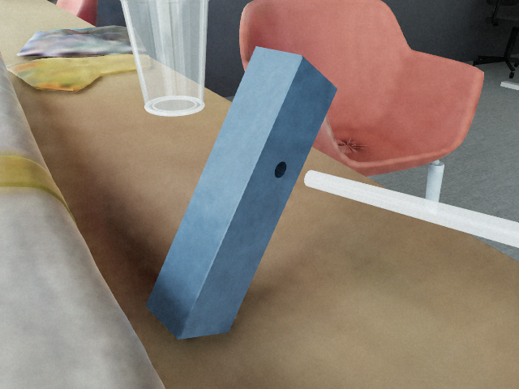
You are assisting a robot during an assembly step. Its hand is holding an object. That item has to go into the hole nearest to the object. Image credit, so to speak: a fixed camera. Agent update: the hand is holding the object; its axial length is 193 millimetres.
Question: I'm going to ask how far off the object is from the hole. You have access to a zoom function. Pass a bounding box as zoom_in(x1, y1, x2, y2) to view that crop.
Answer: zoom_in(230, 110, 370, 250)
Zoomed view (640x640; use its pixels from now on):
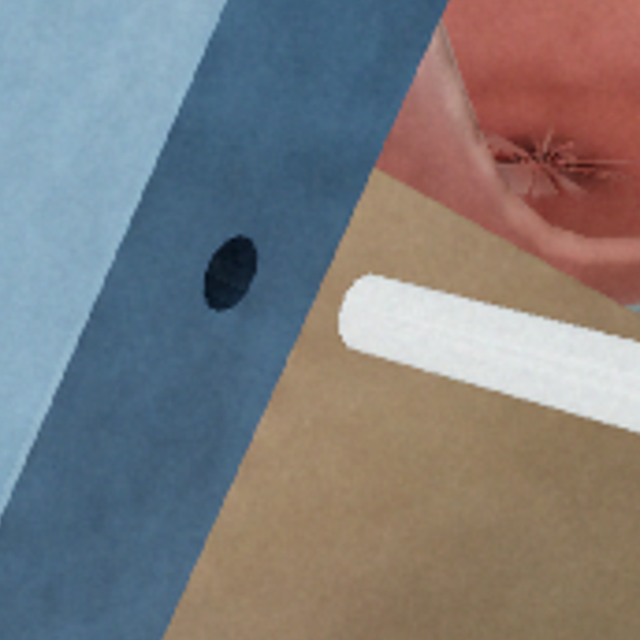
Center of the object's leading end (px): (364, 312)
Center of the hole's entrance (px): (230, 273)
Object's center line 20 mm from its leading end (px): (587, 373)
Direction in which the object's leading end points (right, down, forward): [-0.69, -0.24, 0.68]
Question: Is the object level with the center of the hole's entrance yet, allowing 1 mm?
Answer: No
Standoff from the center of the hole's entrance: 14.6 mm
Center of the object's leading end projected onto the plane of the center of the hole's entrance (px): (225, 251)
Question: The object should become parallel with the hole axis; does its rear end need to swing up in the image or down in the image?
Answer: Down
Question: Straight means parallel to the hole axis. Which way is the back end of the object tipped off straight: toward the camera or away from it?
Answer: The back end is tipped toward the camera.
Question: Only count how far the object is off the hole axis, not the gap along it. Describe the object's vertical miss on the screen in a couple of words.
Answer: Too far up
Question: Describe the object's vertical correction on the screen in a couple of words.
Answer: Move it down
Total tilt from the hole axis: 8°
